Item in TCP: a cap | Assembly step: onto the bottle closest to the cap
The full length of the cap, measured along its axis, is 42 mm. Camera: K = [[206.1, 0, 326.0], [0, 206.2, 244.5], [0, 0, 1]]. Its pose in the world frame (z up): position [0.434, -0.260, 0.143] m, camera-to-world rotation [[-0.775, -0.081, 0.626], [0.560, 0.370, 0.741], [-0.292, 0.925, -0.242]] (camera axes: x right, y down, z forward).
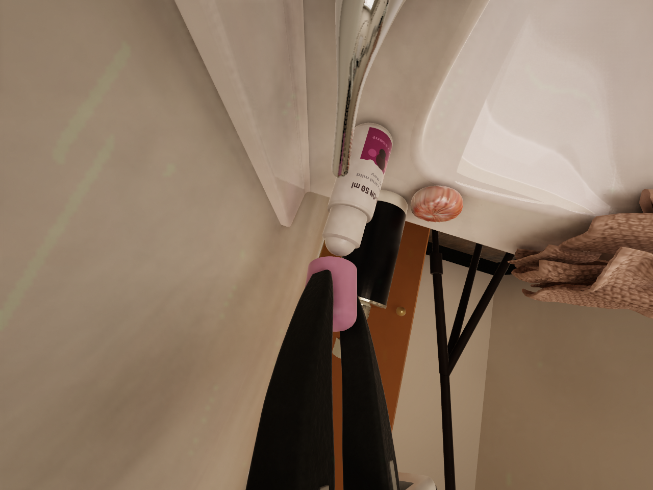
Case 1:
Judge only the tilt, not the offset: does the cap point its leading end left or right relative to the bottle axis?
Left
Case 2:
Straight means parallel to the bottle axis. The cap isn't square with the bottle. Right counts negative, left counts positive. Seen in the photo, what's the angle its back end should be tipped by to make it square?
10.8°
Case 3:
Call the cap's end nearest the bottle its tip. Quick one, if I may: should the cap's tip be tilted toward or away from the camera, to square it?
Toward
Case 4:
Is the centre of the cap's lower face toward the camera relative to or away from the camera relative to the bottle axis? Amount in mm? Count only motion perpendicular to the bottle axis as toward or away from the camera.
Hard to tell from this view: probably between 2.0 mm toward and 13.0 mm away. I'd look again from closer, or from another side.
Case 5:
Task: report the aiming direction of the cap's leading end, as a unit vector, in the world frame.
[0.38, 0.20, -0.90]
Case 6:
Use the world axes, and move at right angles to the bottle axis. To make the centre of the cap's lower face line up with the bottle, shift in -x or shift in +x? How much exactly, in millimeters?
-x, 0.1 mm
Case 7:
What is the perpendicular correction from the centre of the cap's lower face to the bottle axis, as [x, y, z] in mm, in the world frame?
[-0.1, -0.5, 0.0]
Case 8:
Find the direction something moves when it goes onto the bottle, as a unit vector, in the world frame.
[0.00, 0.00, -1.00]
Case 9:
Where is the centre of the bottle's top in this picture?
x=336, y=255
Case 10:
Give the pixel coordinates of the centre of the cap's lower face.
x=332, y=270
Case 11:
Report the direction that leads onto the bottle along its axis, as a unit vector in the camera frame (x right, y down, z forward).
[0.29, -0.93, 0.24]
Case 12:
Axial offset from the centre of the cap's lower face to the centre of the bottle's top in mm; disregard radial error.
11.7 mm
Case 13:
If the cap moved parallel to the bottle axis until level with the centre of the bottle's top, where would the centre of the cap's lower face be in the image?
x=336, y=255
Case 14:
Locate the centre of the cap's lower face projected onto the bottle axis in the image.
x=332, y=269
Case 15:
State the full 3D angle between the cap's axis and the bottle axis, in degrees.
25.5°
